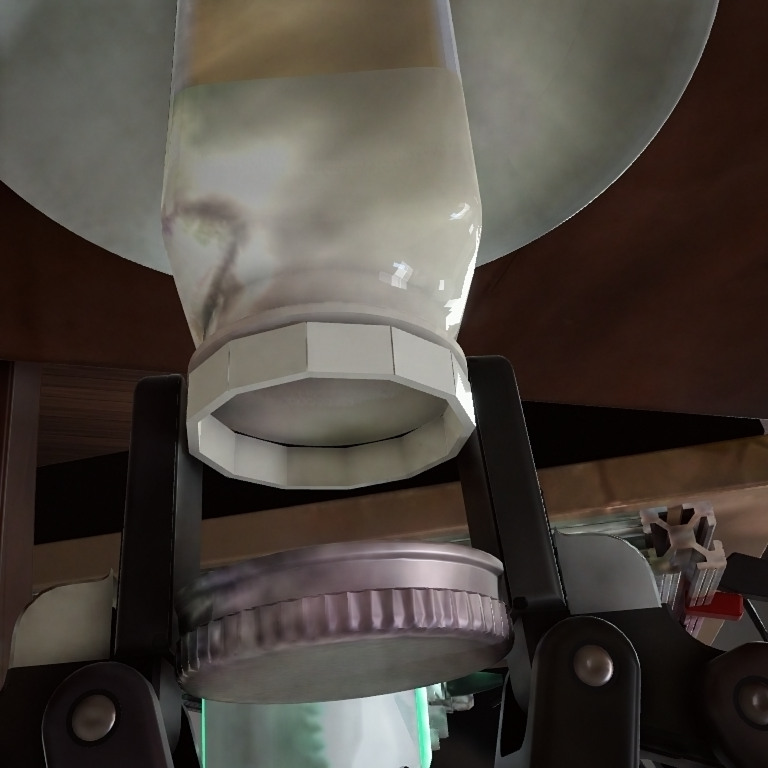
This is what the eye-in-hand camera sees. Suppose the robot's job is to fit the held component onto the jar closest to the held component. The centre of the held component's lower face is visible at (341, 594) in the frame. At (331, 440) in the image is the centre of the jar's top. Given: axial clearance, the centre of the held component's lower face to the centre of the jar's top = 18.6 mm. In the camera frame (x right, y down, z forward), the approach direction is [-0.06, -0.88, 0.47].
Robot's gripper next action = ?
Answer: Swing the held component's rear end 3 degrees left and 2 degrees to the far side, pivoting on its leading end. Shift the held component 8.9 mm to the near side. Then guide it straight on.
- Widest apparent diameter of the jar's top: 287 px
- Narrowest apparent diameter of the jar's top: 119 px
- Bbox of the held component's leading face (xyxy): [170, 536, 506, 636]
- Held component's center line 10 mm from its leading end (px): (349, 673)
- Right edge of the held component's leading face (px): (505, 576)
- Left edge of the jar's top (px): (186, 446)
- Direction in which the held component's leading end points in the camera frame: [-0.12, -0.86, 0.49]
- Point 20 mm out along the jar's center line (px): (336, 589)
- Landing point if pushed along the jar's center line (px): (336, 465)
